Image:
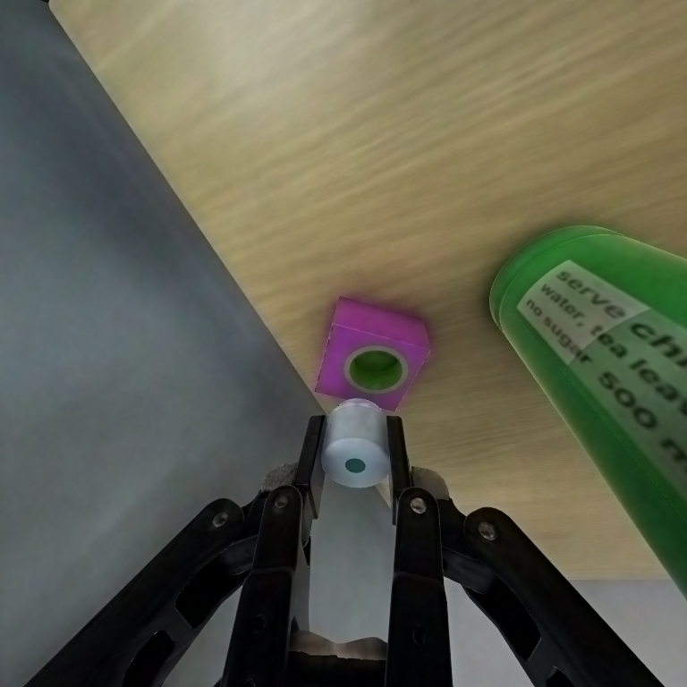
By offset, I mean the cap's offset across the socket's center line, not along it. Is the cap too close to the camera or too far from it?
Too far
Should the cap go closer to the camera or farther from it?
Closer
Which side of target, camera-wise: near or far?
Far.
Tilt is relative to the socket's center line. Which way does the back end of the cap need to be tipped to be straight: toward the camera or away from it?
The back end needs to be tipped away from the camera.
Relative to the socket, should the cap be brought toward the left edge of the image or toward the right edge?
It should be brought toward the right edge.
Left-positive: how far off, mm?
8 mm
